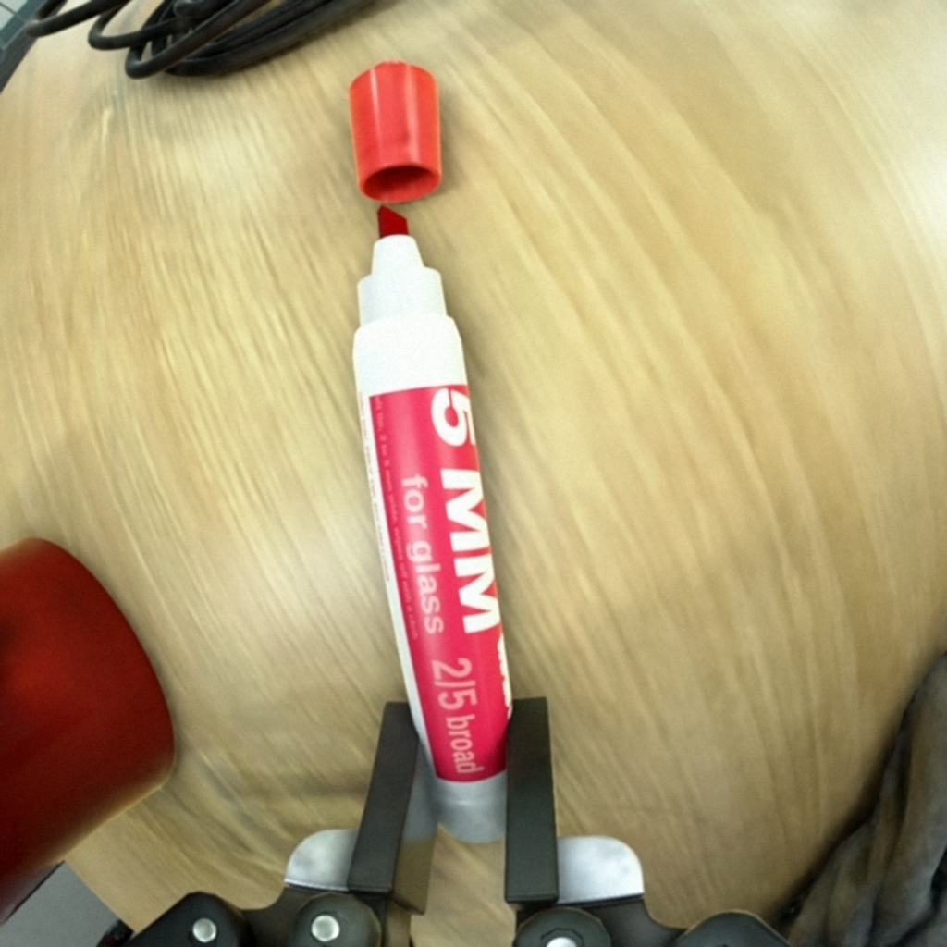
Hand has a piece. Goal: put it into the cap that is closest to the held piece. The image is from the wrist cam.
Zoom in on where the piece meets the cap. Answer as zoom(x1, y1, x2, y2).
zoom(190, 40, 560, 410)
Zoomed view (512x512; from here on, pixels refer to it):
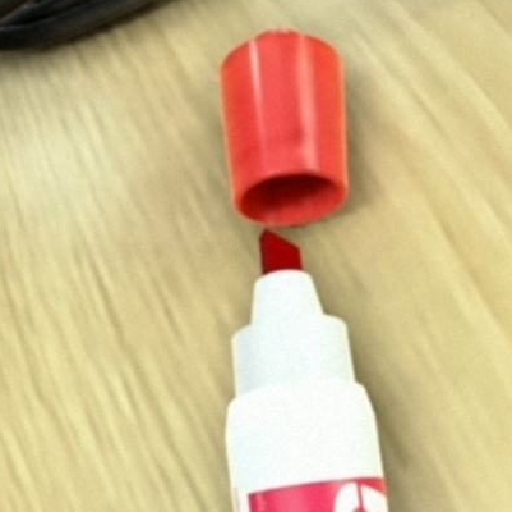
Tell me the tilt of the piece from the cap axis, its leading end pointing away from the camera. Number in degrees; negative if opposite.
0
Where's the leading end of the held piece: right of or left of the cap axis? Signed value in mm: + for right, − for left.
-2.6
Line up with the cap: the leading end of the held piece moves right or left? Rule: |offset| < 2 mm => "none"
Right
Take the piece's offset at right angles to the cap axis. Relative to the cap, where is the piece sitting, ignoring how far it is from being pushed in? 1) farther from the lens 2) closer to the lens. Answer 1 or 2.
2
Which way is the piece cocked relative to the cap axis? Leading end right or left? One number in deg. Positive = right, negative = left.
-1
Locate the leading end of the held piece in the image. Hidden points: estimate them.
(271, 233)
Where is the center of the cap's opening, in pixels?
(290, 199)
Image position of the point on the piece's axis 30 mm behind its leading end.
(300, 482)
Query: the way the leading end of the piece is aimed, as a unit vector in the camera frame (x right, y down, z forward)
[-0.13, -0.99, -0.10]
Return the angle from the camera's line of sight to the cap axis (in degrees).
60°
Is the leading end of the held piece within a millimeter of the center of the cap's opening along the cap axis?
No
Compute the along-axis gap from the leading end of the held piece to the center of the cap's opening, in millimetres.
8.8 mm
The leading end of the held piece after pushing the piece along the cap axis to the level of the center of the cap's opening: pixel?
(267, 172)
